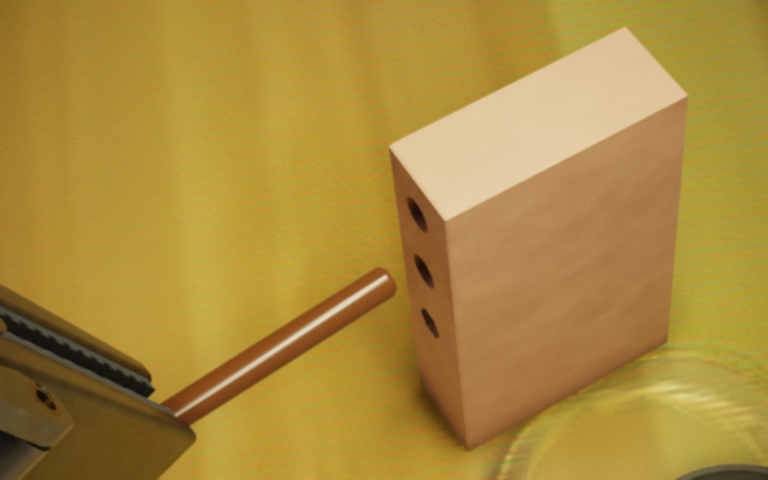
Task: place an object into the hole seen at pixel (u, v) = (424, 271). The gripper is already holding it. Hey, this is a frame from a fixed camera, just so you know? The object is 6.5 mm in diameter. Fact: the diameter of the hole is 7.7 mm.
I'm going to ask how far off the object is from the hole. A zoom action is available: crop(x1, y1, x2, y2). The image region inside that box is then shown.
crop(260, 190, 480, 410)
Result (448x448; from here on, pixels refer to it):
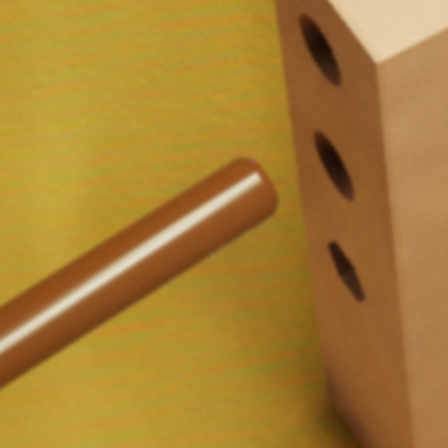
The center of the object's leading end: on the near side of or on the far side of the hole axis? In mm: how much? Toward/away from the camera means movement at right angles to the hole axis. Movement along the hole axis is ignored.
6.5 mm to the near side
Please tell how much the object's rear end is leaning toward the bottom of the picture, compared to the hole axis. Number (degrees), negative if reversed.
+5
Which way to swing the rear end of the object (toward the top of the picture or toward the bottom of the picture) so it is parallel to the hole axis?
Up
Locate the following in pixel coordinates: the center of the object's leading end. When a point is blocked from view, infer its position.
(262, 181)
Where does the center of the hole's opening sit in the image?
(333, 165)
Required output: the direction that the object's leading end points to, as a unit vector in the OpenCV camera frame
[0.81, -0.51, 0.29]
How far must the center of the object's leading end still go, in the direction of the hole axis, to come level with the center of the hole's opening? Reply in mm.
8.4 mm
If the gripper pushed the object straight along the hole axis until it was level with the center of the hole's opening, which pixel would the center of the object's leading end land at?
(339, 141)
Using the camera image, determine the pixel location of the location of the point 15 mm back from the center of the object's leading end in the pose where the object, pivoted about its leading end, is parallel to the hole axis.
(123, 254)
